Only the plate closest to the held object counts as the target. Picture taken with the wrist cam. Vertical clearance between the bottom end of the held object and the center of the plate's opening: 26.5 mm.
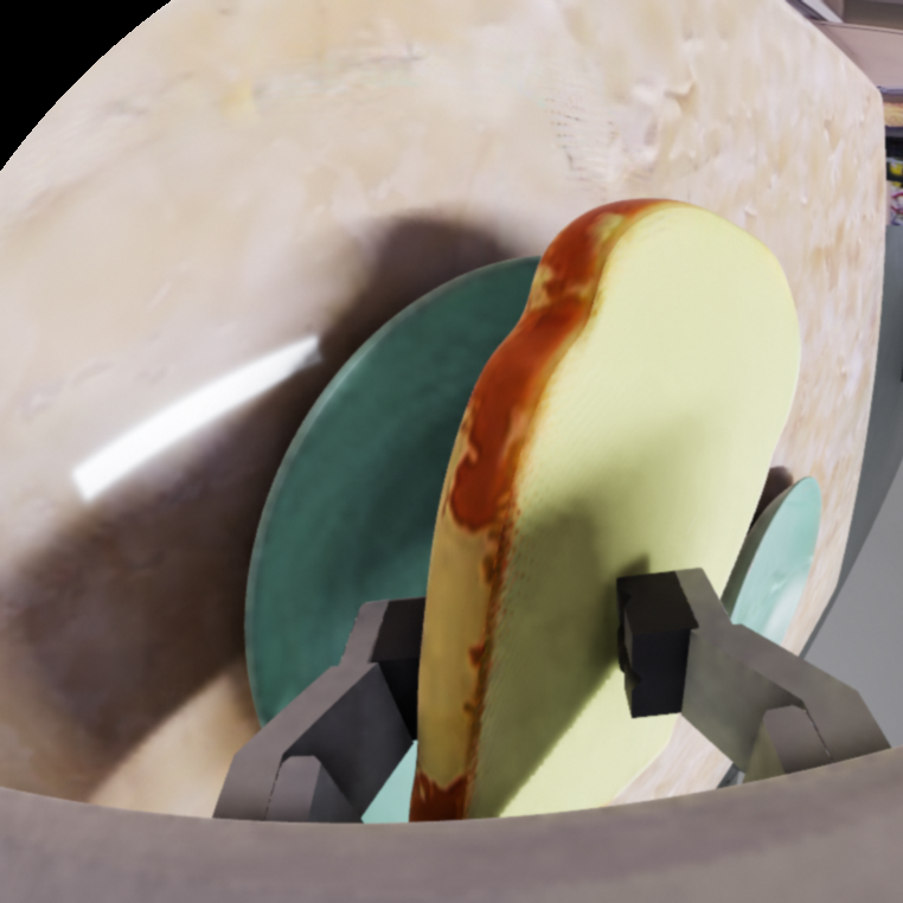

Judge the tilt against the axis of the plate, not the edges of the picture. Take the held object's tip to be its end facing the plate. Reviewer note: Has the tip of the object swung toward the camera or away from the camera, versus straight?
The tip has swung 3.6° toward the camera.
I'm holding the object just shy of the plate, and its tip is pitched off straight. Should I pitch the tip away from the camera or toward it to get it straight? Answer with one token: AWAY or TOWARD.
AWAY
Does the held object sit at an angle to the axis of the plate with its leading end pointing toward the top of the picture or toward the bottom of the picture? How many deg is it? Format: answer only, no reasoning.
down, 1.0°
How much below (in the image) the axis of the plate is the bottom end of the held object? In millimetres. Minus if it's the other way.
-10.6
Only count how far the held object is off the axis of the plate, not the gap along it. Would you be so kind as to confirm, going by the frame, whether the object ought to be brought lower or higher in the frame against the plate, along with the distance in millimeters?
Lower, 10.6 mm
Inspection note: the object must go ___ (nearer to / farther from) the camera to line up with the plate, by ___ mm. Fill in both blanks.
Farther from, 24.7 mm
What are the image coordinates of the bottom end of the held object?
(620, 567)
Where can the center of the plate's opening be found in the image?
(568, 592)
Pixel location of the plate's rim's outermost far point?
(674, 632)
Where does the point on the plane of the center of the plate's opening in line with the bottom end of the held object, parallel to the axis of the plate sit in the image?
(531, 531)
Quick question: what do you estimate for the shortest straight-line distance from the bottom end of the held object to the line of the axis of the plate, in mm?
26.9 mm
